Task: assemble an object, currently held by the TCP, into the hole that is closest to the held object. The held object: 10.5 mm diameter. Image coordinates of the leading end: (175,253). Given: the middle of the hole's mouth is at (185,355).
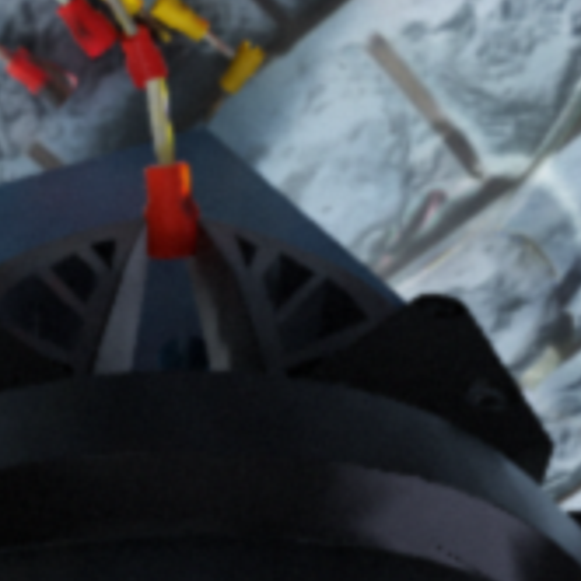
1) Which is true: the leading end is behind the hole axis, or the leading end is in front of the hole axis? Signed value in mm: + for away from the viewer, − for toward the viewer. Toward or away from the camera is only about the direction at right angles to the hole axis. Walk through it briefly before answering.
Leading end at (175,253), hole at (185,355)
Gap along the axis ≈ 23.2 mm
Pushed straight in, it lands at (185,346)
Its miss has a component of 9.1 px away from the viewer
Scale that way ≈ 3.26 px/mm
Offset = 9.1 / 3.26 = 2.8 mm
Answer: 2.8
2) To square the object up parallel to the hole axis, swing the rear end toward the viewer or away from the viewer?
Toward
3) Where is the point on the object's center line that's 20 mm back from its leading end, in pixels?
(165,146)
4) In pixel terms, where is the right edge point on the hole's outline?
(215,352)
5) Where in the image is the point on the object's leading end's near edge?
(175,258)
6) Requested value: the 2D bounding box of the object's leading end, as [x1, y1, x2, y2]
[146, 247, 203, 259]
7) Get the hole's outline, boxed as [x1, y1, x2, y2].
[156, 336, 215, 375]
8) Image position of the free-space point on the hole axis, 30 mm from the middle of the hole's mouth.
(172,231)
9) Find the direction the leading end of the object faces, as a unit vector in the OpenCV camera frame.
[0.09, 0.99, 0.10]
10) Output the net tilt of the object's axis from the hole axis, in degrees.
24
